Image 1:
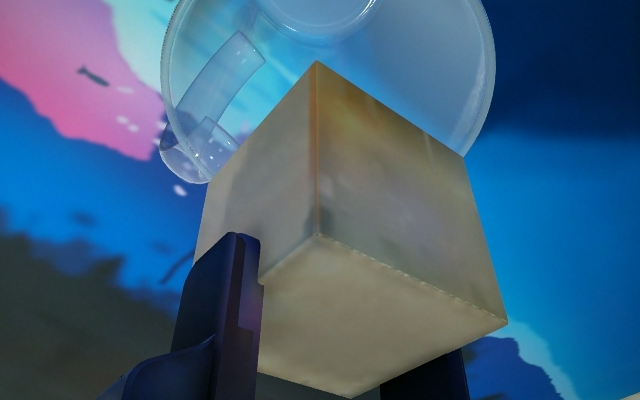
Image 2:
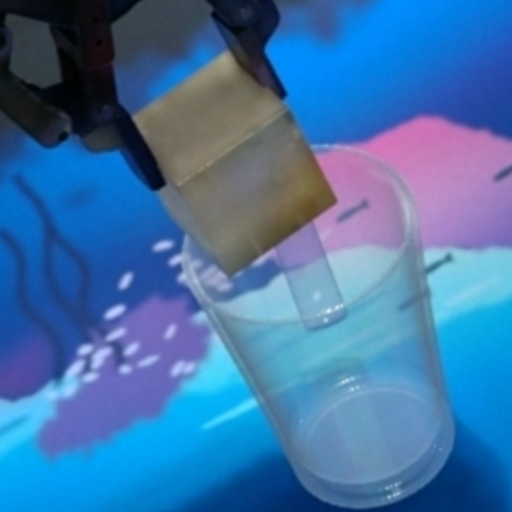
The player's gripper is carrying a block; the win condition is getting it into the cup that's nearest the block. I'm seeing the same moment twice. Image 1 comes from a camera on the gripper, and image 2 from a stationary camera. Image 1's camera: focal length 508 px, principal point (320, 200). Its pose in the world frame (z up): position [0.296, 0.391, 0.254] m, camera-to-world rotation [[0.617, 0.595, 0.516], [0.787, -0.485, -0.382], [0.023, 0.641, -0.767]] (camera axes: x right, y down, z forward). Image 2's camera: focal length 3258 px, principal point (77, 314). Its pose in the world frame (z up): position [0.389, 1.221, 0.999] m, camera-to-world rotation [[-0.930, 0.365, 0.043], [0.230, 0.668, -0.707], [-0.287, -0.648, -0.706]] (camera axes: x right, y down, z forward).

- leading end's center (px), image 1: (332, 169)
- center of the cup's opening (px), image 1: (328, 102)
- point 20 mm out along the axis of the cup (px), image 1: (331, 143)
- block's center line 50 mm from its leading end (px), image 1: (339, 336)
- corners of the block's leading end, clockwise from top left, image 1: (316, 57), (463, 156), (344, 246), (207, 182)
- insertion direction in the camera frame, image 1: [-0.02, -0.64, 0.77]
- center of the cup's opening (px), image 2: (297, 231)
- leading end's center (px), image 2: (253, 210)
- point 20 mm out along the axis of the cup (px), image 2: (284, 195)
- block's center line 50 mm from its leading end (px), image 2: (202, 116)
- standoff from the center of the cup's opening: 10.5 mm
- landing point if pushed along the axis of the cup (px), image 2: (260, 228)
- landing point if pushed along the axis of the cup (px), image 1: (331, 148)

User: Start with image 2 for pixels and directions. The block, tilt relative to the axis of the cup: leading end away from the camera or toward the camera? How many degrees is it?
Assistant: toward, 5.5 degrees

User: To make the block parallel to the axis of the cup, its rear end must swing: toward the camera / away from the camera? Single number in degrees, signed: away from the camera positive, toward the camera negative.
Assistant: -5.5

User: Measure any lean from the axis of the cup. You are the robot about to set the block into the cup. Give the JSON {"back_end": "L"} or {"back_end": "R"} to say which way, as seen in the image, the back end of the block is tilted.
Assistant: {"back_end": "L"}

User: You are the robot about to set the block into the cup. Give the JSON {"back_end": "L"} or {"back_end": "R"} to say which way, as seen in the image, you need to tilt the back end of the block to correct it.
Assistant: {"back_end": "R"}

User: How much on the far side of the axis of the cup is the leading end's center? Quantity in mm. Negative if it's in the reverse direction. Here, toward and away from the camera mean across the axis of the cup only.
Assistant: +8.2

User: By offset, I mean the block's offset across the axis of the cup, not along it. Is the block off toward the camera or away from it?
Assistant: away
